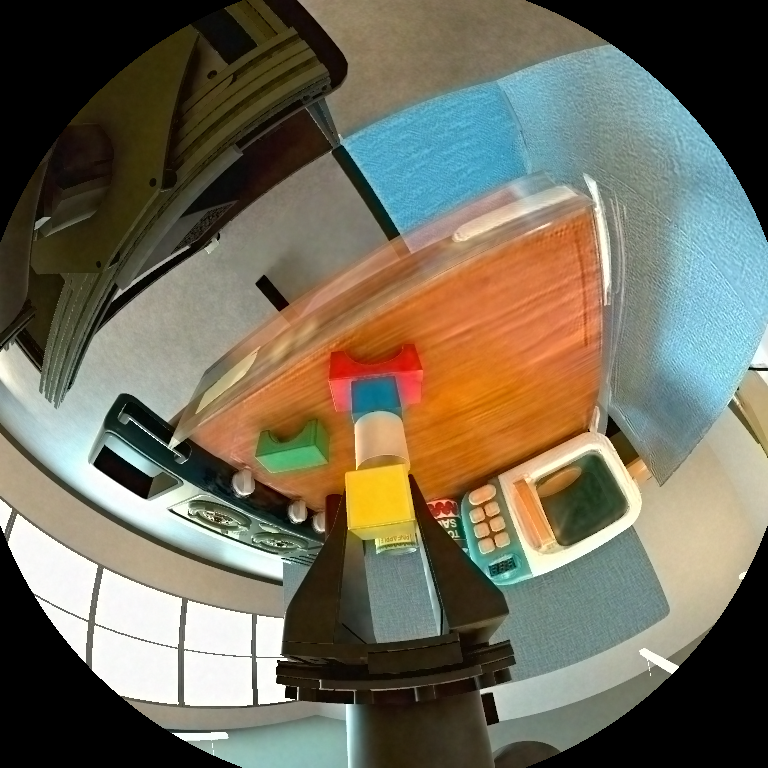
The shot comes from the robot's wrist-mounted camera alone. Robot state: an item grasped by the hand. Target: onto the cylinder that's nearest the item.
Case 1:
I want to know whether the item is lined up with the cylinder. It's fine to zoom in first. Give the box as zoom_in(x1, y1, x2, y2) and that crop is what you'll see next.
zoom_in(300, 420, 440, 560)
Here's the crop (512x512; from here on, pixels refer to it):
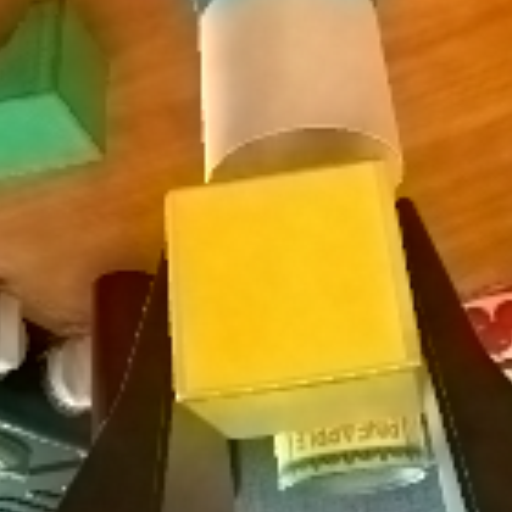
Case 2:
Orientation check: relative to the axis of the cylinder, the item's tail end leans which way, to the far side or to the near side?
far side
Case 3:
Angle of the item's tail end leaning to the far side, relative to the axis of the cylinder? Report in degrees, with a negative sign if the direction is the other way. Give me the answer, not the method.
+7
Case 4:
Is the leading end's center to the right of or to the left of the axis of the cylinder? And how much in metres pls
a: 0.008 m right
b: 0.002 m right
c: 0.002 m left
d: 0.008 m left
c
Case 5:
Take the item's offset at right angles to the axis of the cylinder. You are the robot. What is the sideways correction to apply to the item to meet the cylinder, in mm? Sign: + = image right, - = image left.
+2 mm
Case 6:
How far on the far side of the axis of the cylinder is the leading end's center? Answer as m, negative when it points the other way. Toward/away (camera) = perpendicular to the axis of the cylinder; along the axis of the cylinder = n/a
-0.003
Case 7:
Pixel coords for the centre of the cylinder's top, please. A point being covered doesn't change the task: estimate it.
(305, 183)
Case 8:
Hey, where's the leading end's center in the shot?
(291, 213)
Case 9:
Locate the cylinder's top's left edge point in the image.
(206, 193)
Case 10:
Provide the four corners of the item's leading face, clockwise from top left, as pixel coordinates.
(161, 186), (385, 149), (401, 233), (214, 263)
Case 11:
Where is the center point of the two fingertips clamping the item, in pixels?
(302, 242)
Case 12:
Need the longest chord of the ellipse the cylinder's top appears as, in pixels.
198 px
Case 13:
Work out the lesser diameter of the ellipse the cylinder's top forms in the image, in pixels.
100 px
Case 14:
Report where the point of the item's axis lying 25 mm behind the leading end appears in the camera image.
(313, 386)
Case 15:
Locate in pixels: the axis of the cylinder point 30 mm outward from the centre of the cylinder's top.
(328, 376)
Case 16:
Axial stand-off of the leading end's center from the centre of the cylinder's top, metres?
0.006 m
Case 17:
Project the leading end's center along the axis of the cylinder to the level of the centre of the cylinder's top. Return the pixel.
(287, 176)
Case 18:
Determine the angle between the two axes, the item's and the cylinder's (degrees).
7°
